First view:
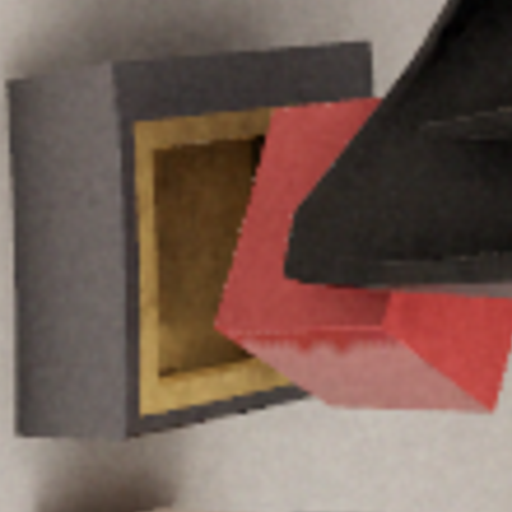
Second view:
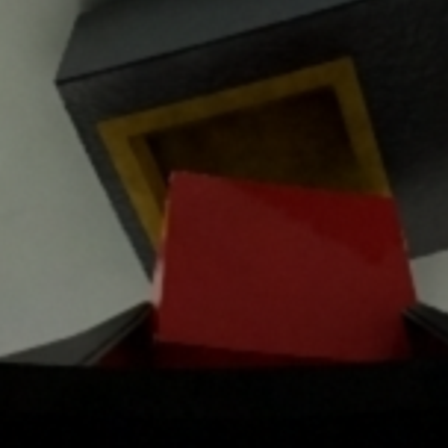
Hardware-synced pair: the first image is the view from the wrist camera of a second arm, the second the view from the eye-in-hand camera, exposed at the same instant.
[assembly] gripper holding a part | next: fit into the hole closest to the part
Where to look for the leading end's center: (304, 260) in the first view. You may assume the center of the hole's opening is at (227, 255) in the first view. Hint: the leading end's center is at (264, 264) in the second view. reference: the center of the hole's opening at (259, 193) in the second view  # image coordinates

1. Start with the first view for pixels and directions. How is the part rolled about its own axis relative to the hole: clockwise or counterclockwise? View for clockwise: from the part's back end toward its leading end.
clockwise
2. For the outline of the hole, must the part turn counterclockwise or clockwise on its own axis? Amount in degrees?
27.3 deg counterclockwise
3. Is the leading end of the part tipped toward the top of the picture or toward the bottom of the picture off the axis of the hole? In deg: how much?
2.1 deg up
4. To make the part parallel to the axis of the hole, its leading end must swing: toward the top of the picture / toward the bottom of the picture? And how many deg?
2.1 deg down
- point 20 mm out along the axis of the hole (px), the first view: (304, 248)
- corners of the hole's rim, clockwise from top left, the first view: (151, 147), (288, 131), (295, 357), (157, 386)
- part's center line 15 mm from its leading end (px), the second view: (266, 322)
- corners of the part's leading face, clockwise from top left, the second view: (172, 169), (394, 196), (342, 341), (145, 320)
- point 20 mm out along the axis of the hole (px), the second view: (261, 257)
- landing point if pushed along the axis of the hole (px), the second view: (261, 200)
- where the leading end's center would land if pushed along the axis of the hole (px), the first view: (227, 266)
